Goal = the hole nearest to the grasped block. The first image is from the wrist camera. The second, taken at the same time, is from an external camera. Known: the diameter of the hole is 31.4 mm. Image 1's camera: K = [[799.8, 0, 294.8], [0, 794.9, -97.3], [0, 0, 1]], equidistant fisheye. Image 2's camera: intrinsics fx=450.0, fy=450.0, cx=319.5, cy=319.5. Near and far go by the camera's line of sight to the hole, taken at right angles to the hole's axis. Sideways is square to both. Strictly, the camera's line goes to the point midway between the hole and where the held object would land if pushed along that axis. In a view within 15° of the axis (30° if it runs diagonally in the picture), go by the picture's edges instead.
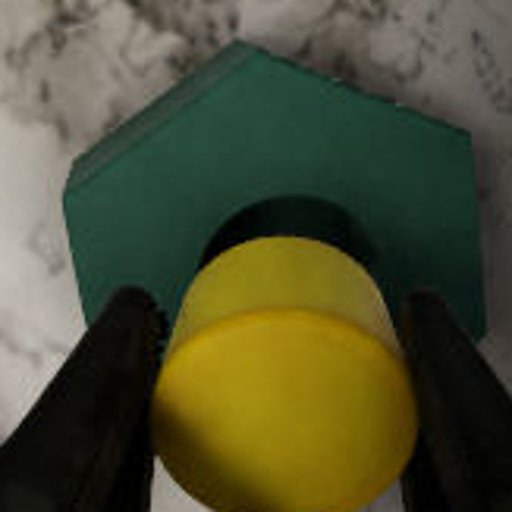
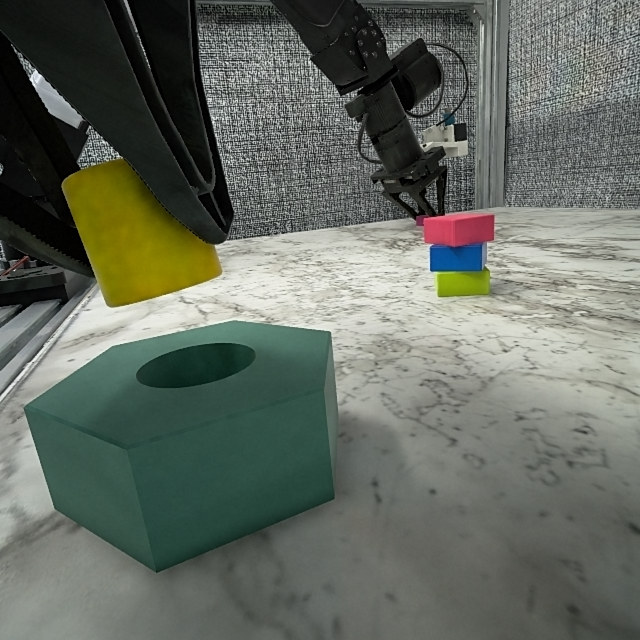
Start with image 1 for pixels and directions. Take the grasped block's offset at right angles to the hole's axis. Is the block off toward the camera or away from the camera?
toward the camera
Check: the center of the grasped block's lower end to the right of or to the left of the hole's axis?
left
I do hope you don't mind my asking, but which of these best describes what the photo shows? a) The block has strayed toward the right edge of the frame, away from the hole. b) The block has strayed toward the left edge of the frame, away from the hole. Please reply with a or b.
b
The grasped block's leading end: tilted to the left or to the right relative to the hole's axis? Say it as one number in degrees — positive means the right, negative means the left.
+8.8
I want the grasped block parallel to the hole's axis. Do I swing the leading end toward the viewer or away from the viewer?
toward
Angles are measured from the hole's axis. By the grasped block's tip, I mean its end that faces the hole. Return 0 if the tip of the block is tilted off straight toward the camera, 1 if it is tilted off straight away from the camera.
1
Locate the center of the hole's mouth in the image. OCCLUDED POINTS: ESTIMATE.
(289, 281)
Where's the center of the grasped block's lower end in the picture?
(283, 328)
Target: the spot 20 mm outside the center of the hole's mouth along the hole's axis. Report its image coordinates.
(316, 327)
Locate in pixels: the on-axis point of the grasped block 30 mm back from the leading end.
(284, 427)
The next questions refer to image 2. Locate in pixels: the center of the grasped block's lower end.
(167, 290)
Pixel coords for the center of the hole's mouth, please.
(197, 362)
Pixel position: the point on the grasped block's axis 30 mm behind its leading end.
(127, 174)
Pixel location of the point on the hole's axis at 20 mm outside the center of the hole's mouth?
(184, 290)
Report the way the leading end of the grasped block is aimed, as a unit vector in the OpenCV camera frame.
[0.26, 0.94, 0.21]
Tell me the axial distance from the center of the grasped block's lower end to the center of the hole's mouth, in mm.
20.1 mm
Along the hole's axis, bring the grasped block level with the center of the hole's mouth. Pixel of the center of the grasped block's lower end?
(181, 362)
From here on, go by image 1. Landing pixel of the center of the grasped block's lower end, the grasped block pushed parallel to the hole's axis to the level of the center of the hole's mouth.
(261, 281)
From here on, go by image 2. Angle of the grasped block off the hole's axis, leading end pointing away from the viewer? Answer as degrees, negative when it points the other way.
-7.0
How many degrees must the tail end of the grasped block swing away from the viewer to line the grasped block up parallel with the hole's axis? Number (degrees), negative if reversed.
-7.0
